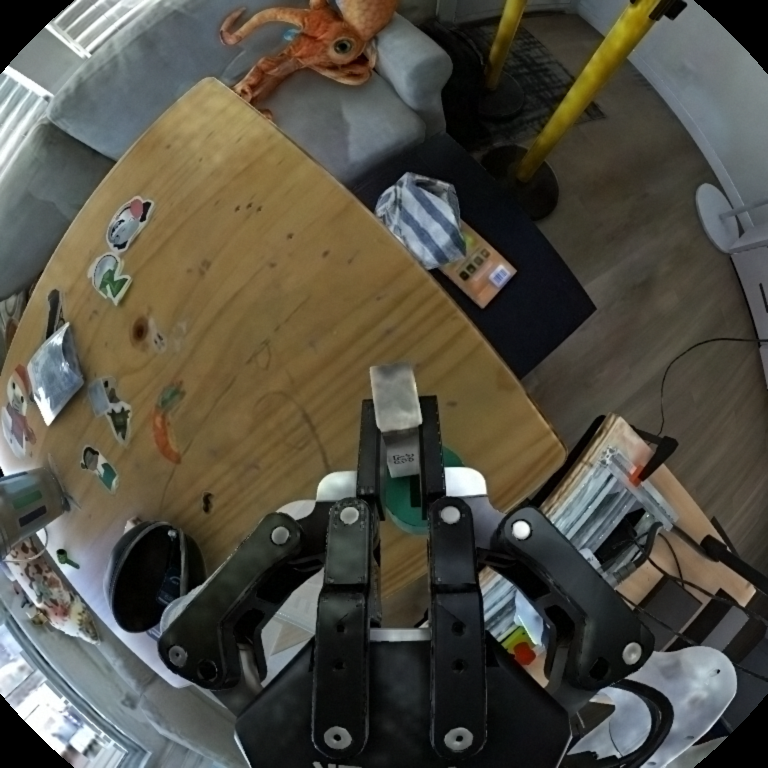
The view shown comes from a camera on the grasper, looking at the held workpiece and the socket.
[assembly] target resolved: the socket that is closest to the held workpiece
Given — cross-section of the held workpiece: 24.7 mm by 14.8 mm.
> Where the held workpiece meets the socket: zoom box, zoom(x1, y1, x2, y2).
zoom(280, 360, 490, 570)
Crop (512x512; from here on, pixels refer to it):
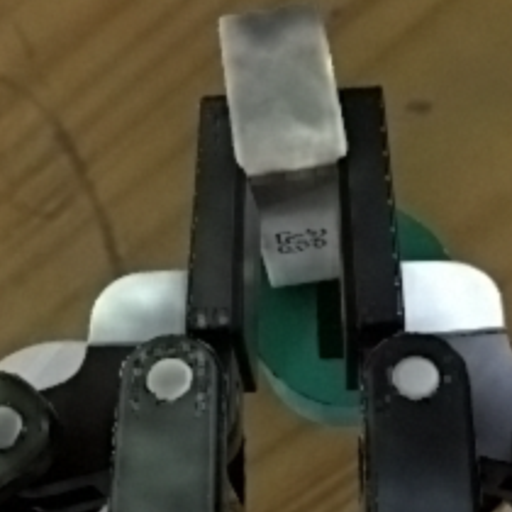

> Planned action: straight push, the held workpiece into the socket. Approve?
No. Swing the held workpiece's tail end 3 deg away from the camera, pivoting on its leading end. Roll it 7 deg clockwise, as seen from its tail end. Shift the held workpiece 12 mm right and 15 mm towards the camera. Then guide it straight in.

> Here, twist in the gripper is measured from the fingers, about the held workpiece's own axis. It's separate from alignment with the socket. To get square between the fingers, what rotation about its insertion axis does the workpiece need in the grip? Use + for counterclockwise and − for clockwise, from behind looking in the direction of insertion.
-7°

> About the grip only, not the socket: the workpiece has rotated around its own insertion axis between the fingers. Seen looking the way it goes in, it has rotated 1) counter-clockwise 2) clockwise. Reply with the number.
1
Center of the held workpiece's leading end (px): [297, 229]
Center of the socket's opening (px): [353, 299]
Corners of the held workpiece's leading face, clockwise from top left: [256, 182], [321, 172], [339, 278], [271, 288]
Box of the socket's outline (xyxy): [314, 241, 393, 359]
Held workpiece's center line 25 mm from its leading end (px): [293, 195]
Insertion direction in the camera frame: [0.08, 0.50, 0.86]
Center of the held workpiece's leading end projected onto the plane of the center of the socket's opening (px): [297, 231]
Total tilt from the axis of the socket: 3 deg
